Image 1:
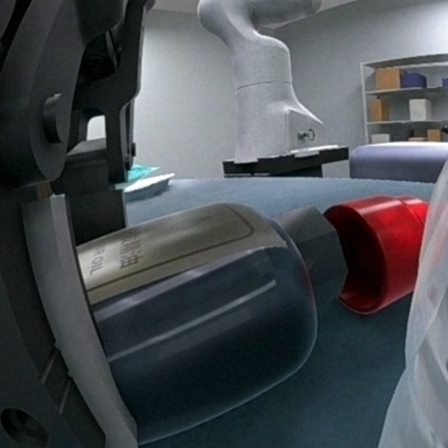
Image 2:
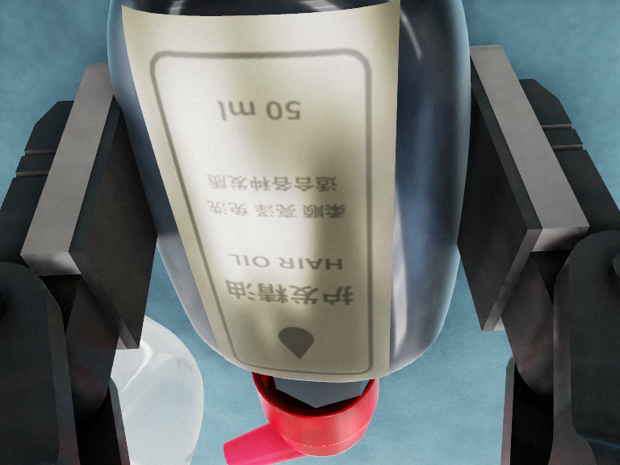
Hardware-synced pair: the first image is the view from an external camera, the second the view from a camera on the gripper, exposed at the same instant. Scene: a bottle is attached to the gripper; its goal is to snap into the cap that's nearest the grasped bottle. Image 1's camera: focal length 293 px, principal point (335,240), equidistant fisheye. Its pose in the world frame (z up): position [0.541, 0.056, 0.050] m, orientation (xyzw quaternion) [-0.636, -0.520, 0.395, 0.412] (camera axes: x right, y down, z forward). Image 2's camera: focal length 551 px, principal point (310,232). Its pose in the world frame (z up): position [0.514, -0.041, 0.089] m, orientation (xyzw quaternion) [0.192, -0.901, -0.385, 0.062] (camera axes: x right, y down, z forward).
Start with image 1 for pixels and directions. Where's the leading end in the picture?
(316,251)
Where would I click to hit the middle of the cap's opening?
(347,261)
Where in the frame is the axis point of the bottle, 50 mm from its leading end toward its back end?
(127,323)
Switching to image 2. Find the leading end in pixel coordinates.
(323,355)
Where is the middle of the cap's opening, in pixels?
(314,356)
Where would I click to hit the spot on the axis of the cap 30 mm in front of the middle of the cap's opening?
(302,280)
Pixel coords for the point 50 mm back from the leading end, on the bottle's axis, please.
(303,185)
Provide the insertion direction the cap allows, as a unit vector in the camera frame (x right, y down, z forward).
[0.09, 0.68, 0.72]
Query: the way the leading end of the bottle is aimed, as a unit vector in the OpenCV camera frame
[0.08, 0.72, 0.69]
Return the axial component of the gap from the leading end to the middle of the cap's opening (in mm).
7.7 mm
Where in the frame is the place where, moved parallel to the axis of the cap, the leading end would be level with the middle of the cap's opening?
(325,372)
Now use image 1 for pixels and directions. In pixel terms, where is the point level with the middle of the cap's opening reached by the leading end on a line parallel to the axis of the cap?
(340,244)
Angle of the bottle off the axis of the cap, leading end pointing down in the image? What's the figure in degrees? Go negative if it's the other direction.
-3
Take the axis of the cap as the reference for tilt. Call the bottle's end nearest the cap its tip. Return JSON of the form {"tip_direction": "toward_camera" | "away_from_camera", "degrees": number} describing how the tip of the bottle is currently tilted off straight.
{"tip_direction": "toward_camera", "degrees": 2}
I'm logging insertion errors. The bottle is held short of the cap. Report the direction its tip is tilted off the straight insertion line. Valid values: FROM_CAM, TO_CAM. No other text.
TO_CAM
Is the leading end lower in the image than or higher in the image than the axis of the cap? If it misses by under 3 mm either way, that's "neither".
Higher
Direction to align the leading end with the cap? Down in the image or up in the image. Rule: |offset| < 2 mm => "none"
Down
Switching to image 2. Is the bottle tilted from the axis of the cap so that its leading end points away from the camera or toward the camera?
Toward
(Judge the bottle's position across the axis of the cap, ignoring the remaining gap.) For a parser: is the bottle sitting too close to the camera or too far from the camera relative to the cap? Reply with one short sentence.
It is too close to the camera.
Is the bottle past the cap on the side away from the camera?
No
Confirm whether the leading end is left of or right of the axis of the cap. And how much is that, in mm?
Right, 2.1 mm
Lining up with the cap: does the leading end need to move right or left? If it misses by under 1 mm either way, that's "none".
Left
